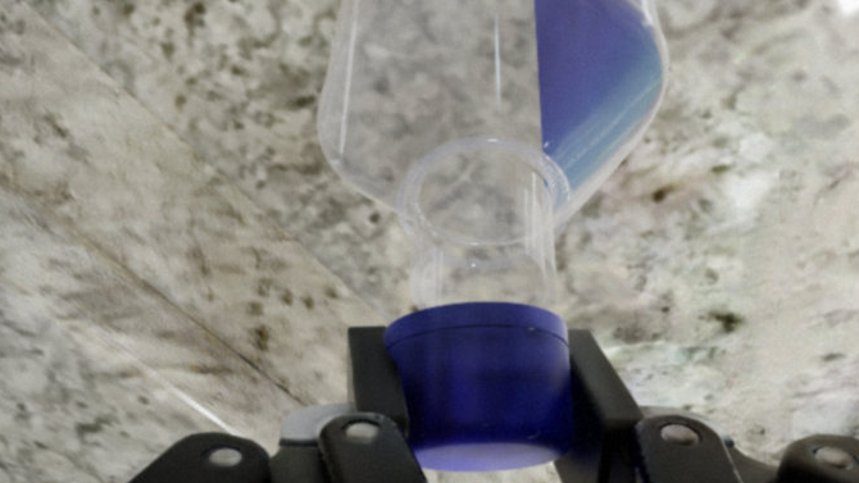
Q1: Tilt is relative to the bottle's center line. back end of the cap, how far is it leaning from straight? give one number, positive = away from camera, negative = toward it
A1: +23°
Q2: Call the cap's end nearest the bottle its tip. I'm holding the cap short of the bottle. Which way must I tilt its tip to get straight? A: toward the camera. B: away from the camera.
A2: B
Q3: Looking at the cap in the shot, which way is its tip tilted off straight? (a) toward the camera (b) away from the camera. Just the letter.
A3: a
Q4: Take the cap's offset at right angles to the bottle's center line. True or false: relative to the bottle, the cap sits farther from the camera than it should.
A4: True
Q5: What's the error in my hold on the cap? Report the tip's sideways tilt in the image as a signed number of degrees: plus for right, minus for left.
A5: -4°
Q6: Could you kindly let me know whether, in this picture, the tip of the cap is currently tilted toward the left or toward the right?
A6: The tip is tilted toward the left.
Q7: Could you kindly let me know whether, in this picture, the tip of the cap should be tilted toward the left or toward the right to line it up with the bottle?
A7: The tip should be tilted toward the right.
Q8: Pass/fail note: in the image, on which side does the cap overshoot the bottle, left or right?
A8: Left
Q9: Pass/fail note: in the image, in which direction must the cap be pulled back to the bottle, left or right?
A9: Right
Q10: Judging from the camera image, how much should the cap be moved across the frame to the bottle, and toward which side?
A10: 1.3 mm toward the right
